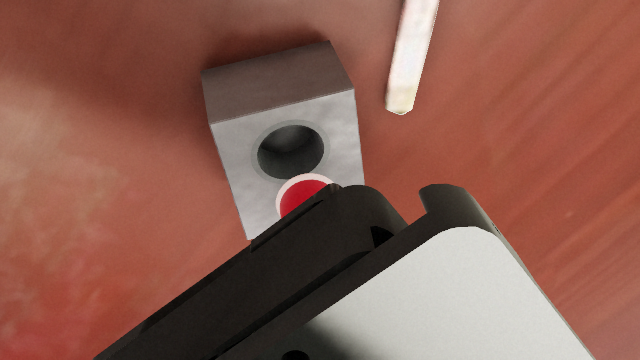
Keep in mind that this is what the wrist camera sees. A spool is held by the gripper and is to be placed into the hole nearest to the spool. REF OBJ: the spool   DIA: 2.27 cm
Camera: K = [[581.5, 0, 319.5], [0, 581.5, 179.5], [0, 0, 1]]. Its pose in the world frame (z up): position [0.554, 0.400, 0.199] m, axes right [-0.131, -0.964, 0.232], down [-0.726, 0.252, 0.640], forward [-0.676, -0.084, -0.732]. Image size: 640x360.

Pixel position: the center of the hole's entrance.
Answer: (291, 153)
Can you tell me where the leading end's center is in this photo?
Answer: (307, 200)
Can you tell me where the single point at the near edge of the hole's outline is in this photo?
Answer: (282, 126)
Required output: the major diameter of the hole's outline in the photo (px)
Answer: 68
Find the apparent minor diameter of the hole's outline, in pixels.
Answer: 53
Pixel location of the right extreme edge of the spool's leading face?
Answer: (339, 191)
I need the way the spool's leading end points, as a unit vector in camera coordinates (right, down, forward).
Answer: [-0.15, -0.53, 0.83]
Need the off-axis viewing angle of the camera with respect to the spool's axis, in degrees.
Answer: 35
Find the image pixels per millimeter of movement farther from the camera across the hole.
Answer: 2.1
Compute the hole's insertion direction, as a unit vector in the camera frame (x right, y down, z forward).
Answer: [-0.23, -0.64, 0.73]
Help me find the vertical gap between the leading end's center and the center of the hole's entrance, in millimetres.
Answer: 18
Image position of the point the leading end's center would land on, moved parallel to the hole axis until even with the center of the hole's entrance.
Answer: (297, 167)
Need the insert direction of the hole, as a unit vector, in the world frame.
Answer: [0.00, 0.00, -1.00]
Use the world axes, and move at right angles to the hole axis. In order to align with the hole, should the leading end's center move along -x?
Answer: No
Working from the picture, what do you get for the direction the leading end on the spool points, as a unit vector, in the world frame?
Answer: [-0.16, -0.06, -0.99]
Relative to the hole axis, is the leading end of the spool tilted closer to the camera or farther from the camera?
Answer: Farther
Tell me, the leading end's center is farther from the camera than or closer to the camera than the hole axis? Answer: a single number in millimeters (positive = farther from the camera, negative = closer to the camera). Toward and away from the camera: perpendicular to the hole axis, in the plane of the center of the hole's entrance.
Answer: +8
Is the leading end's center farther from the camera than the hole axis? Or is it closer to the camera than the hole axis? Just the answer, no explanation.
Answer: Farther
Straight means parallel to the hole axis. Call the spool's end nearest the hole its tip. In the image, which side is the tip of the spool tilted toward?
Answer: Right
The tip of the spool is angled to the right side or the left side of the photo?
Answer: It is angled to the right side.
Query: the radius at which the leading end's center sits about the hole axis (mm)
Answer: 8
